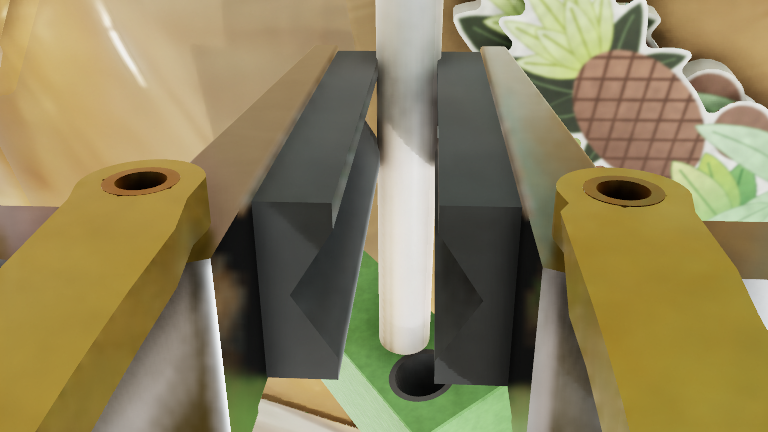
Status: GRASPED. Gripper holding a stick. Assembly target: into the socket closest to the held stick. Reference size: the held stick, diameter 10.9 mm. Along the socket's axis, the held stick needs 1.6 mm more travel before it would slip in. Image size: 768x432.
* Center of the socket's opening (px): (422, 374)
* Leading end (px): (404, 338)
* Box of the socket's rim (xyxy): [395, 353, 450, 396]
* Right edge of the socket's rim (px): (449, 367)
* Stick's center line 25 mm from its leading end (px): (405, 247)
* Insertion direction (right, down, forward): [0.21, 0.80, 0.56]
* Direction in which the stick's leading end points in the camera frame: [0.00, 0.83, 0.56]
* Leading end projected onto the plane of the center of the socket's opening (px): (405, 343)
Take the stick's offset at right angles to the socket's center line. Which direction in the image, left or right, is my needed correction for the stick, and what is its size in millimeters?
Right, 1.7 mm
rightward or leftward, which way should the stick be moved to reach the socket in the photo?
rightward
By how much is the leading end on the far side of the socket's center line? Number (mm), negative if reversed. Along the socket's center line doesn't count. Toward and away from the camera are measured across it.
10.0
